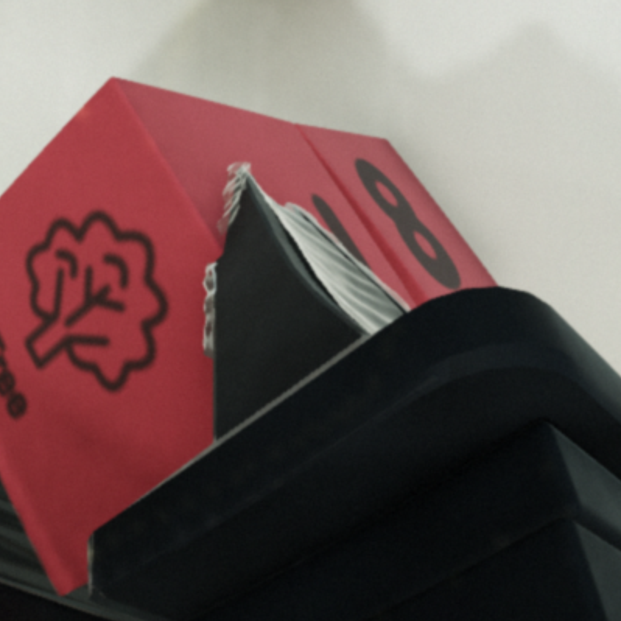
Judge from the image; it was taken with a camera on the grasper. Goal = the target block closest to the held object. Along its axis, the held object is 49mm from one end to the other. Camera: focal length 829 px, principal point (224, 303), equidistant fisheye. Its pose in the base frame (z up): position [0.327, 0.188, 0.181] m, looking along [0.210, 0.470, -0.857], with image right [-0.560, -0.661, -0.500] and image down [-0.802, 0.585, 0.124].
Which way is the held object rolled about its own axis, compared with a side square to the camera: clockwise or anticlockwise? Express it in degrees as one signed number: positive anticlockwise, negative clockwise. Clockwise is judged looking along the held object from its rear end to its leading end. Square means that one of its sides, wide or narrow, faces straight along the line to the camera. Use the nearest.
24

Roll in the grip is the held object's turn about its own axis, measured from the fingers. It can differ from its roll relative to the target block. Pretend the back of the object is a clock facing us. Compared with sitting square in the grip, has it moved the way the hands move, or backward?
It has moved the way the hands move, 2°.

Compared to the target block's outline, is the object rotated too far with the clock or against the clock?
with

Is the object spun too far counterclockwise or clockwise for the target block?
Clockwise

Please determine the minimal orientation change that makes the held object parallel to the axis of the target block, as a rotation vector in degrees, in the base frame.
[-1, -3, 0]

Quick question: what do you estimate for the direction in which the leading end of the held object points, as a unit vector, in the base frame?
[-0.05, 0.02, -1.00]

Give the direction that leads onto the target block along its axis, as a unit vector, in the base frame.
[0.00, 0.00, -1.00]
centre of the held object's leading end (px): (264, 321)
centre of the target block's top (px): (278, 317)
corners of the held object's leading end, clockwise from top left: (109, 284), (293, 121), (456, 366), (237, 505)
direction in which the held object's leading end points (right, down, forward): [0.51, -0.07, 0.85]
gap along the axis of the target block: 4.6 mm
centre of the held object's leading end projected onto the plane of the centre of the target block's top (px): (276, 317)
